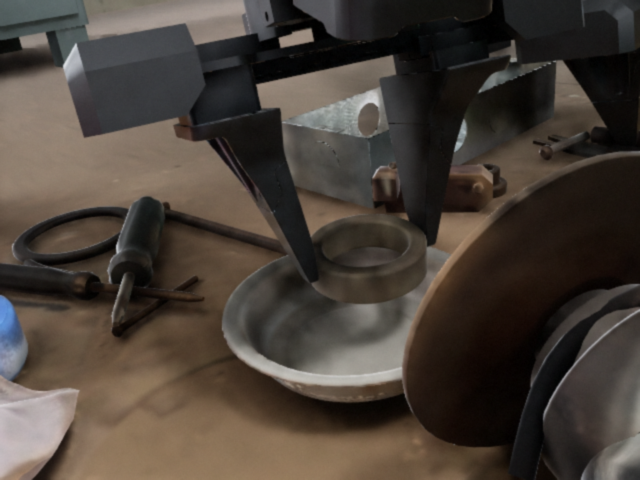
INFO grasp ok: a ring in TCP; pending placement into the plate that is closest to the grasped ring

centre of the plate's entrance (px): [353, 298]
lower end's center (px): [367, 270]
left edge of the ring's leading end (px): [308, 275]
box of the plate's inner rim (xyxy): [230, 242, 480, 376]
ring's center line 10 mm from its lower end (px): [365, 249]
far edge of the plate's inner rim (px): [349, 243]
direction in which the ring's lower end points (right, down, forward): [0.11, 0.86, 0.50]
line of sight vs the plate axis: 59°
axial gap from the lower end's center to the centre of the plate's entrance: 2.6 mm
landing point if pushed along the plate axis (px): [368, 275]

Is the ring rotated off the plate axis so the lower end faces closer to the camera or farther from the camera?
farther

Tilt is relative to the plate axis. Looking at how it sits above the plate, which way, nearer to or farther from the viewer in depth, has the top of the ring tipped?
Toward the viewer

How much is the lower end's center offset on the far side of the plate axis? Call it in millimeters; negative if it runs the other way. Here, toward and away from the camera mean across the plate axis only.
16.9

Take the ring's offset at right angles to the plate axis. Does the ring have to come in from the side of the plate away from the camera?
Yes
